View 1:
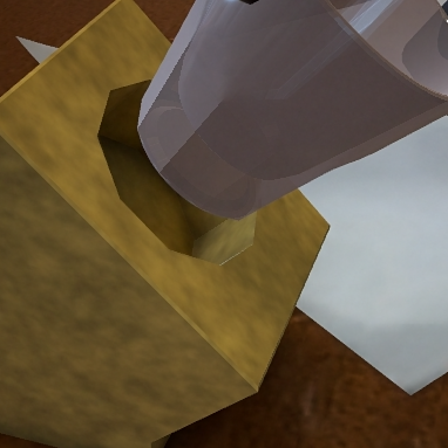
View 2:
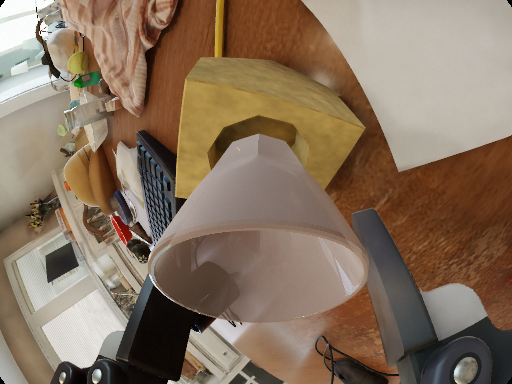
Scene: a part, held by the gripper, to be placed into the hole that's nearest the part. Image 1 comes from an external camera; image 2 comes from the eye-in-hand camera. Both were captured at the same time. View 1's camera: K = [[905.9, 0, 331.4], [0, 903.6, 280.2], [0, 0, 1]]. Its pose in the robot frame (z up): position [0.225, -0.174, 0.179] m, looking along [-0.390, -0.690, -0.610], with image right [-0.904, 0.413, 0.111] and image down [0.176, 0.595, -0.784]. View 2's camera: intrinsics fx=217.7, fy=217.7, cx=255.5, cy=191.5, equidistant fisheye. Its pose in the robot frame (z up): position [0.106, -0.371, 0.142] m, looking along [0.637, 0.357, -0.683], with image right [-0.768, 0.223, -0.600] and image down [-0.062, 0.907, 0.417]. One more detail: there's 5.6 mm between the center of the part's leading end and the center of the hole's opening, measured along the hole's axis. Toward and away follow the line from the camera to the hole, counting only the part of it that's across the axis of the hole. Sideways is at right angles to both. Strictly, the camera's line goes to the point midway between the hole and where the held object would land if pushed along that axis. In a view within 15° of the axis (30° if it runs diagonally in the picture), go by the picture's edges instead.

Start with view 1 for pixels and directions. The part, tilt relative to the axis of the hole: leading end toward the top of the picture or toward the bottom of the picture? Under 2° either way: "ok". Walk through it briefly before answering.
Leading end at [199, 158]
50 mm back along its center line: [351, 9]
If it were straight, that would be at [366, 39]
The difference has a component of 33.5 px toward the top of the picture
At about 5.13 px/mm, that's 33.5 / 5.13 = 6.5 mm
Its tail end leans asin(6.5 / 50) = 7° that way, so its leading end points toward the bottom of the picture
Answer: down
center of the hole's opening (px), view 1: [184, 170]
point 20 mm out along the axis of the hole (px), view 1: [244, 128]
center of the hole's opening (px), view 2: [259, 161]
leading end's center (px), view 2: [259, 169]
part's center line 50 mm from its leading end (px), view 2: [258, 272]
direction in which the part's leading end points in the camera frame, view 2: [0.01, -0.65, 0.76]
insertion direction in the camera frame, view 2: [-0.07, -0.73, 0.67]
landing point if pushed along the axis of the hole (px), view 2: [258, 161]
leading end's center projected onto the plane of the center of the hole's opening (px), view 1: [183, 169]
